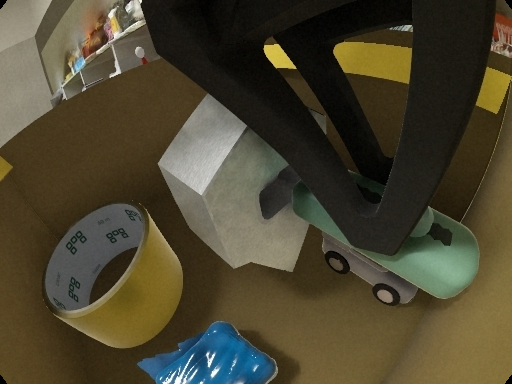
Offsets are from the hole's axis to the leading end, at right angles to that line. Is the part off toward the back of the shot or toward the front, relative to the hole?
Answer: Toward the back
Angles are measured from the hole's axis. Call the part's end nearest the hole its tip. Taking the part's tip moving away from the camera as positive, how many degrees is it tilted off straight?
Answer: -2.0°
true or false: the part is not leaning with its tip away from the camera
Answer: true
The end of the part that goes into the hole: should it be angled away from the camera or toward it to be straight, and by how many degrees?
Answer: Away from the camera, 2.0°
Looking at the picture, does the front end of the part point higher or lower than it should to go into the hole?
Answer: higher
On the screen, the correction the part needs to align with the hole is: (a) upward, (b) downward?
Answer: (b) downward
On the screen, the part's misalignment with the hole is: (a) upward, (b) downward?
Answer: (a) upward
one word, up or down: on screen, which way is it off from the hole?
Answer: up
